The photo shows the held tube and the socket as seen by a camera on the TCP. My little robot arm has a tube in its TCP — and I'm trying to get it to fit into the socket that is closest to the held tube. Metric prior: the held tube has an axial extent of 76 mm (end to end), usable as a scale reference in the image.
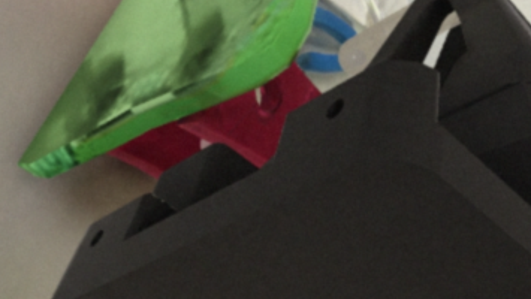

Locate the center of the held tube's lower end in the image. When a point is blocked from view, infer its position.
(343,64)

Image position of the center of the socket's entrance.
(269,90)

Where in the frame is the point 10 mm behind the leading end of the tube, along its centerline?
(369,49)

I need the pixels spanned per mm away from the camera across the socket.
2.0

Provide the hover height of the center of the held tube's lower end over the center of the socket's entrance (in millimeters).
37.0

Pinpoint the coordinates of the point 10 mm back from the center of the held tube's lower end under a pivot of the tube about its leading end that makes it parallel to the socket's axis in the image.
(372,58)

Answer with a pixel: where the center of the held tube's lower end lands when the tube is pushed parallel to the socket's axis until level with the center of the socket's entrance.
(247,82)

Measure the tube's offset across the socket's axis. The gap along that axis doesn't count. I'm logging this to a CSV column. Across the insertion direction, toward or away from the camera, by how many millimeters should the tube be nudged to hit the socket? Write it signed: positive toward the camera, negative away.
-9.4

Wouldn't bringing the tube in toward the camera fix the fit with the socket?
No

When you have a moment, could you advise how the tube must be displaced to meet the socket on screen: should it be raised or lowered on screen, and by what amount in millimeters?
Lowered, 3.8 mm

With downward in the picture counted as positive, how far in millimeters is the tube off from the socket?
-3.8 mm

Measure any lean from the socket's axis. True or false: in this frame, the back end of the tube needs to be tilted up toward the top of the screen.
False

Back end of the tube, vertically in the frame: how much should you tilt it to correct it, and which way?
15°, down
